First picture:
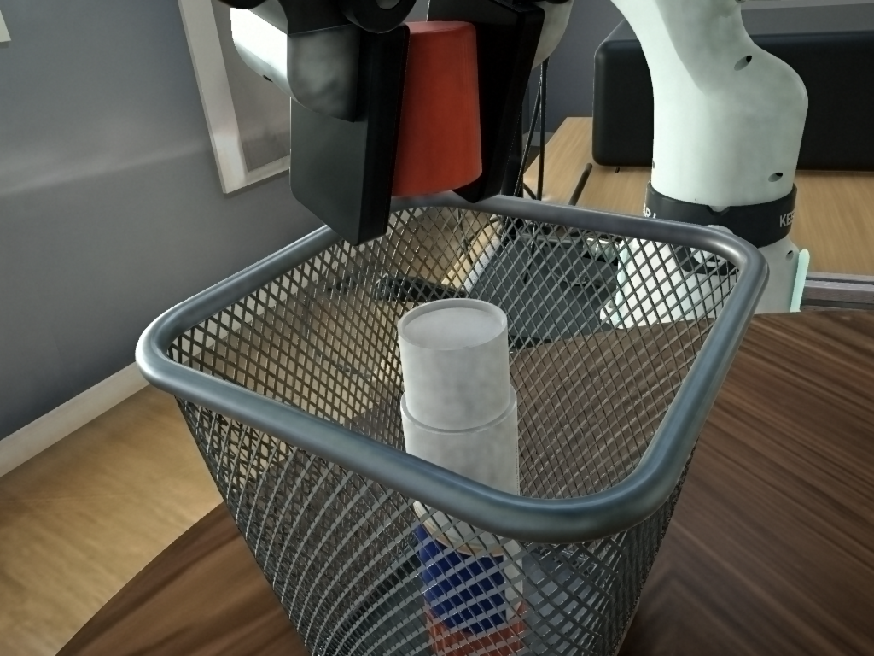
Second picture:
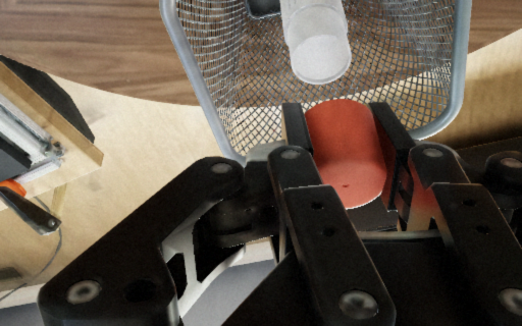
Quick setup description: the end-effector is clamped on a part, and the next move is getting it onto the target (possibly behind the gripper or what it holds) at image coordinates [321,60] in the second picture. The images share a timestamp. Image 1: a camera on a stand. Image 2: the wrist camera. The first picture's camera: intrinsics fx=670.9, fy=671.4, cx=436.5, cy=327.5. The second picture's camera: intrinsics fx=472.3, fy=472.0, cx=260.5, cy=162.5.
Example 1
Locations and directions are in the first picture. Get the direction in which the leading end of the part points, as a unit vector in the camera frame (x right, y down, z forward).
[0.07, 0.88, 0.47]
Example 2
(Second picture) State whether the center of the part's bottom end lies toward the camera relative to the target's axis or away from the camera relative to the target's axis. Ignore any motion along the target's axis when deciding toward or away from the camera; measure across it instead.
away
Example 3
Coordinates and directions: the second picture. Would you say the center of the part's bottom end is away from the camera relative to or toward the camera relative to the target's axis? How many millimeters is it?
away, 6.2 mm
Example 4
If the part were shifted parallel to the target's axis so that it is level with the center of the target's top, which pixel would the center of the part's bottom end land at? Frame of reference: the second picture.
(324, 73)
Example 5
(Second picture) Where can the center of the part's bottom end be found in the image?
(335, 127)
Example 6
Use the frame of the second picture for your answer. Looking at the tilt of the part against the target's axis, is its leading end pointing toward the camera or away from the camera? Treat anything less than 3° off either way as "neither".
neither
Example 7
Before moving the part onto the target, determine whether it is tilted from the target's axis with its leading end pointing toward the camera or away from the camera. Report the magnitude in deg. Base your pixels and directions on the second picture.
away, 0.6°
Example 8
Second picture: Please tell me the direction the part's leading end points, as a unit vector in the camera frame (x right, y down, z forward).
[-0.02, -0.74, 0.67]
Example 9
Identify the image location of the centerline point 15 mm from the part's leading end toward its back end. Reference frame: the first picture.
(405, 94)
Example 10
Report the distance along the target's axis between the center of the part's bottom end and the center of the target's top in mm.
30.7 mm
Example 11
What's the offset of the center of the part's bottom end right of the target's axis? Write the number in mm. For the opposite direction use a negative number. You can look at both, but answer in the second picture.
0.4
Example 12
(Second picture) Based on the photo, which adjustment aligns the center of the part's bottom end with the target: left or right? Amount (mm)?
left, 0.4 mm
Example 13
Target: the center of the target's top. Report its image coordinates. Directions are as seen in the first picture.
(452, 322)
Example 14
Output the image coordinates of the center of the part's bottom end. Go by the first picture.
(412, 176)
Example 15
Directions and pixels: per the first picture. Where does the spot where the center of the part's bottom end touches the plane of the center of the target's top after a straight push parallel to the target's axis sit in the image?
(426, 317)
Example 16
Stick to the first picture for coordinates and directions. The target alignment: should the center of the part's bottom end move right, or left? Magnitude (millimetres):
right, 5.3 mm
